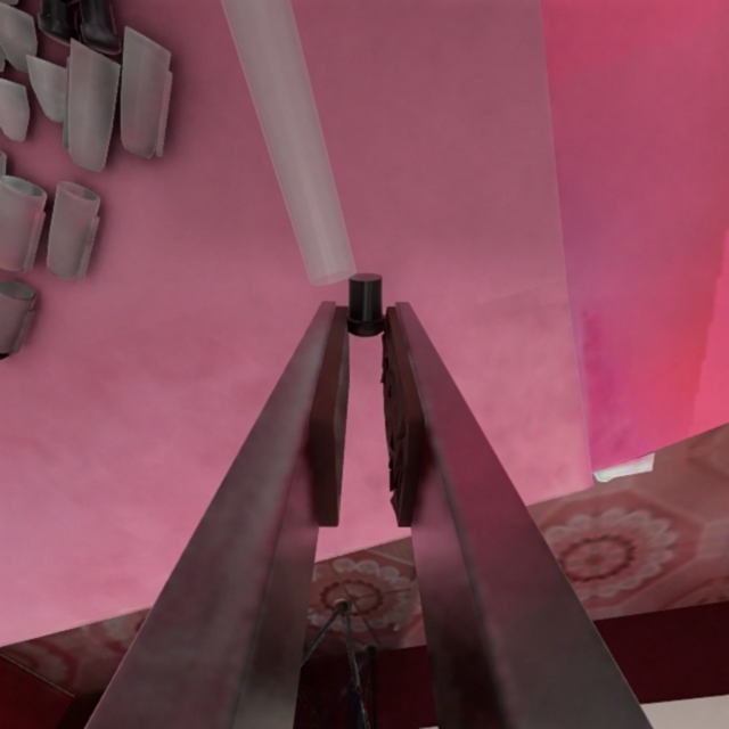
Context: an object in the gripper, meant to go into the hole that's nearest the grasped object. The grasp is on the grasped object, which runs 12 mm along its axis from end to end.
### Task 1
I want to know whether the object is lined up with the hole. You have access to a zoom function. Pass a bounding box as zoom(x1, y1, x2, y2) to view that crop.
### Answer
zoom(280, 210, 430, 360)
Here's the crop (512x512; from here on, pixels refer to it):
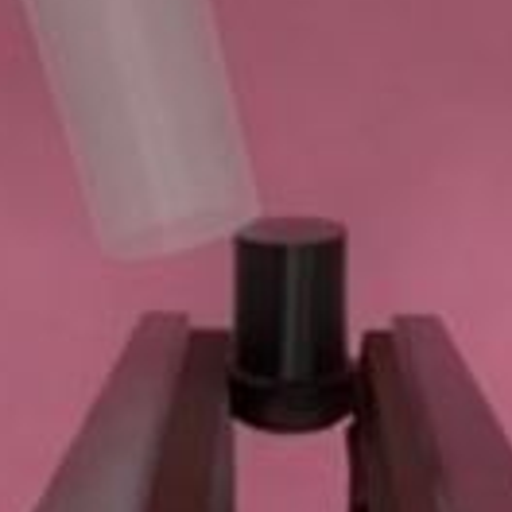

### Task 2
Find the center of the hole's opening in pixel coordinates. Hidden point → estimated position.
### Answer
(181, 231)

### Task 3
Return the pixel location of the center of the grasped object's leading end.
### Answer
(289, 229)

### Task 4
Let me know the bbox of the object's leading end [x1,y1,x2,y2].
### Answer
[230, 215, 349, 243]

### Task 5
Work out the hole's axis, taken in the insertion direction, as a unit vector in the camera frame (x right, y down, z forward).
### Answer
[-0.23, -0.85, -0.47]

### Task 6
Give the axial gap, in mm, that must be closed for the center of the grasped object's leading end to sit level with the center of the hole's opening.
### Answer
1.5 mm

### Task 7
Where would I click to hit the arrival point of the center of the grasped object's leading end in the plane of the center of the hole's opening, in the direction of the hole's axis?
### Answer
(284, 204)

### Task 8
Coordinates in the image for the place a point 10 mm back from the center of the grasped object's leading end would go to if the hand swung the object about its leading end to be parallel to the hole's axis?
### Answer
(325, 382)
